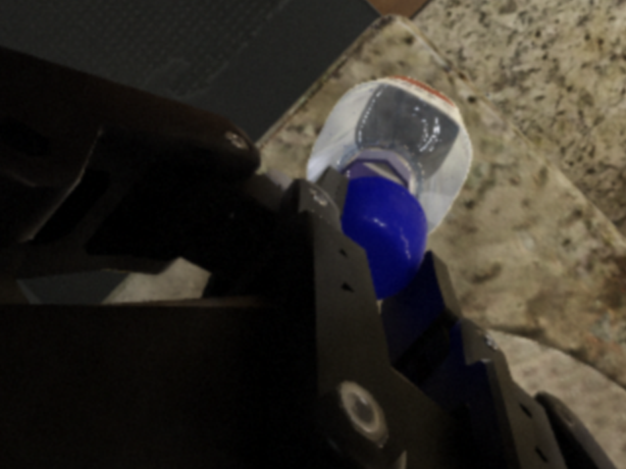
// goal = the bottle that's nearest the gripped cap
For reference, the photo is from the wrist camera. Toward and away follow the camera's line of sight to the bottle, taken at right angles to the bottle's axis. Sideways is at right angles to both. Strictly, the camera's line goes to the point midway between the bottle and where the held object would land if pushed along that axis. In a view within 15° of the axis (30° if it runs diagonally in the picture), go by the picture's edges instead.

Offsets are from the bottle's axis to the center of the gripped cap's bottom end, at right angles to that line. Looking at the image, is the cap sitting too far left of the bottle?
No
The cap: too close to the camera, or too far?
Too far
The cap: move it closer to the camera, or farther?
Closer
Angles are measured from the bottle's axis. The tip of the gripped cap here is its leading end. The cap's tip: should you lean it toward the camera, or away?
away
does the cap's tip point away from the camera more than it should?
no
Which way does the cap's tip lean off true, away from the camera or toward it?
Toward
